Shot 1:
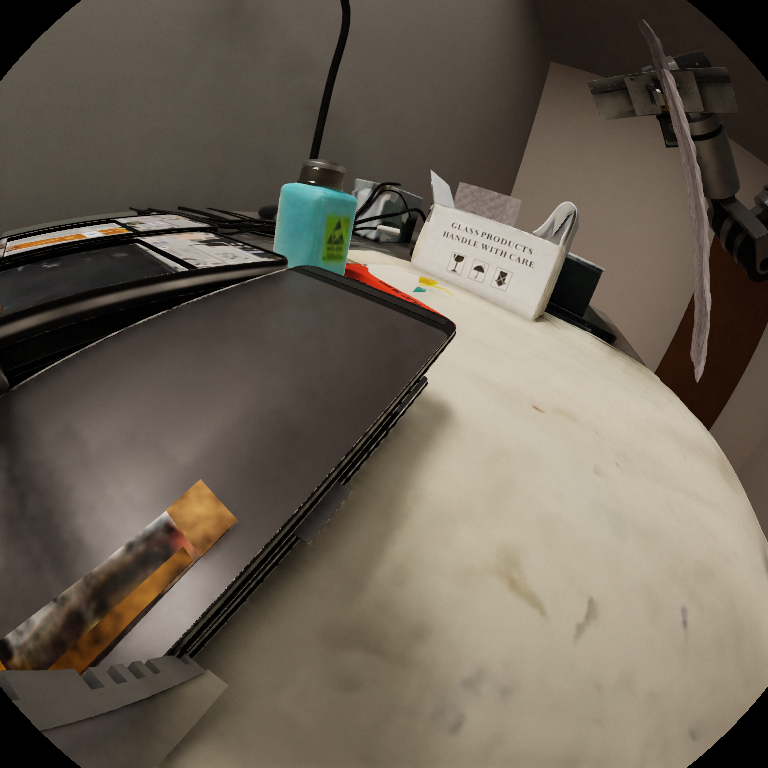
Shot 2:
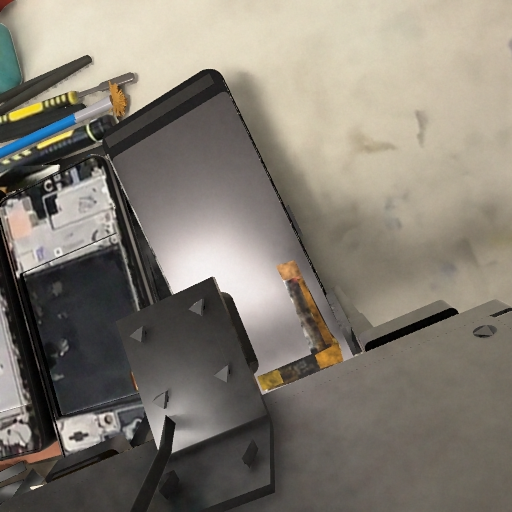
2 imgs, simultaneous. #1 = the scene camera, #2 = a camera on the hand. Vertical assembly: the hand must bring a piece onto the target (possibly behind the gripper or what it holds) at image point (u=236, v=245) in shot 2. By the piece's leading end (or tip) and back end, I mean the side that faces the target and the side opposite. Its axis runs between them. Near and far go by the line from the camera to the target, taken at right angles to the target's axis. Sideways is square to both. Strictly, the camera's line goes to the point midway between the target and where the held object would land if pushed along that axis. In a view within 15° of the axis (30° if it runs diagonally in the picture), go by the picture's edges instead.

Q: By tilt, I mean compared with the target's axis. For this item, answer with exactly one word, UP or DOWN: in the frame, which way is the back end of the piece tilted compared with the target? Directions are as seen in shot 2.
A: DOWN
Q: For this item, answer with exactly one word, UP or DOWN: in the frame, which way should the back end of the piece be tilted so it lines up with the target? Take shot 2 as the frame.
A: UP
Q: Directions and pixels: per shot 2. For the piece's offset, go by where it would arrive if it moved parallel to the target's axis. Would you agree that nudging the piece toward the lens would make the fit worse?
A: No
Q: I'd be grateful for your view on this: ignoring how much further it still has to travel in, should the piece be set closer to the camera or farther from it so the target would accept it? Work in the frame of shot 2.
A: closer
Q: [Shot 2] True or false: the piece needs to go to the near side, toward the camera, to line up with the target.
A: True
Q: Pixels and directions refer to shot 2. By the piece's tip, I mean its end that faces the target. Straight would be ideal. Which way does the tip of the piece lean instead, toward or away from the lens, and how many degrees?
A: Away from the lens, 3°
